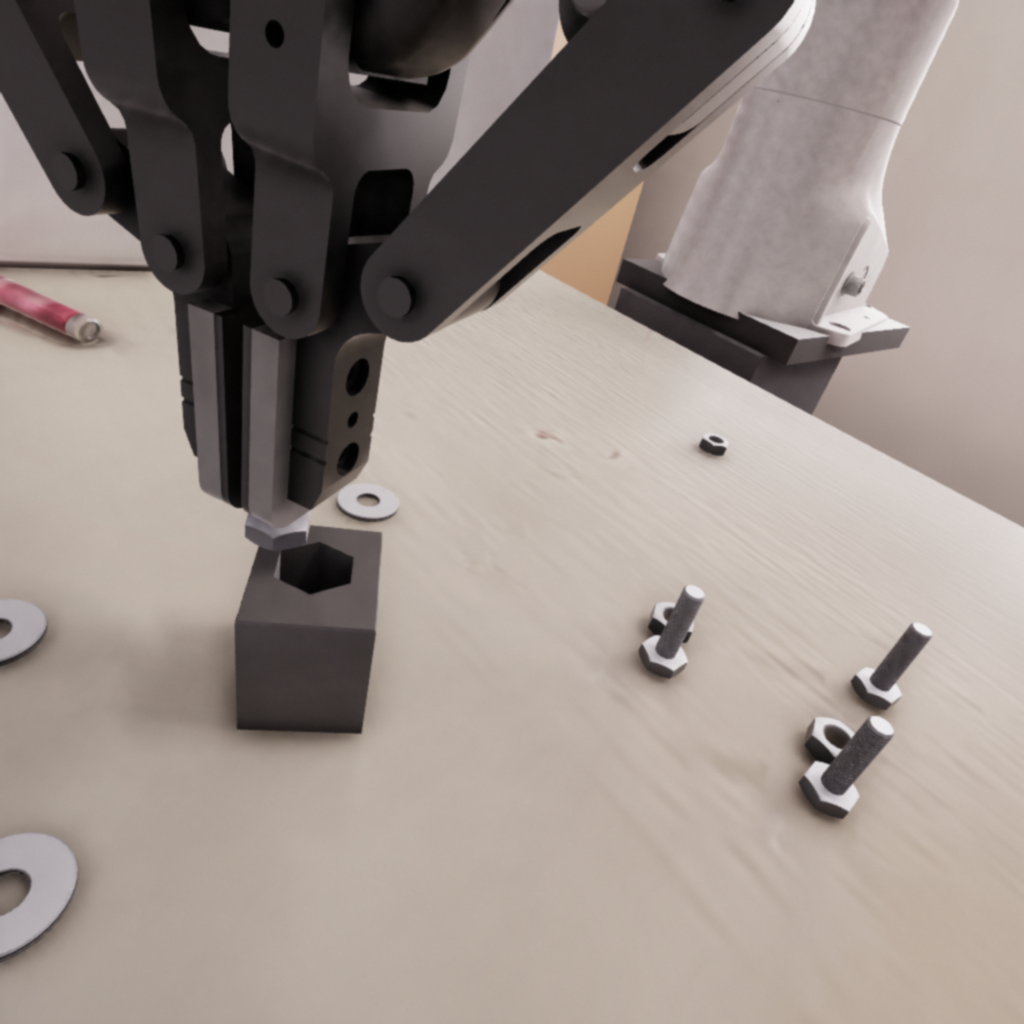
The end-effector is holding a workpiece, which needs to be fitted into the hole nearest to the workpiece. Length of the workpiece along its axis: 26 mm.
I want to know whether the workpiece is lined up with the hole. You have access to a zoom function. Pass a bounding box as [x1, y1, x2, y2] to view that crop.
[150, 400, 400, 650]
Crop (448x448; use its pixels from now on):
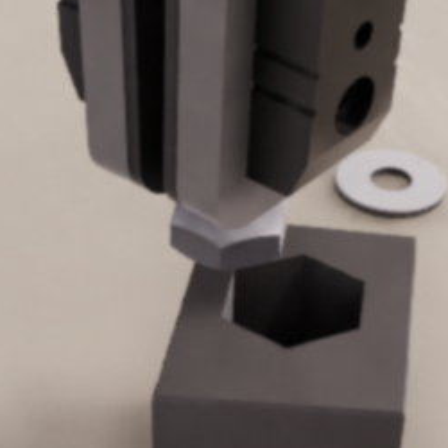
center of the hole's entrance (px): (295,298)
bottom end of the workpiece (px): (230,236)
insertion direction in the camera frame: [-0.22, 0.81, 0.55]
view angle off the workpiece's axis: 51°
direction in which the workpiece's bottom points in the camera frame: [-0.22, 0.80, 0.57]

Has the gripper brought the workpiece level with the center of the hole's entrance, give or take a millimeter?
no
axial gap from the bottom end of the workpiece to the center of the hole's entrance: 7.5 mm
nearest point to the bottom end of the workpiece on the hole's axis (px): (299,249)

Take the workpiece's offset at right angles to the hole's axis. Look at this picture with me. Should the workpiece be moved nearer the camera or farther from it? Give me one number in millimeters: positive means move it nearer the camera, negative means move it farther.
+1.9 mm

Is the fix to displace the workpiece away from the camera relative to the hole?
No

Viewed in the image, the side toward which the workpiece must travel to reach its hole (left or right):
Right

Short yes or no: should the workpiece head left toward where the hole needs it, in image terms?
No
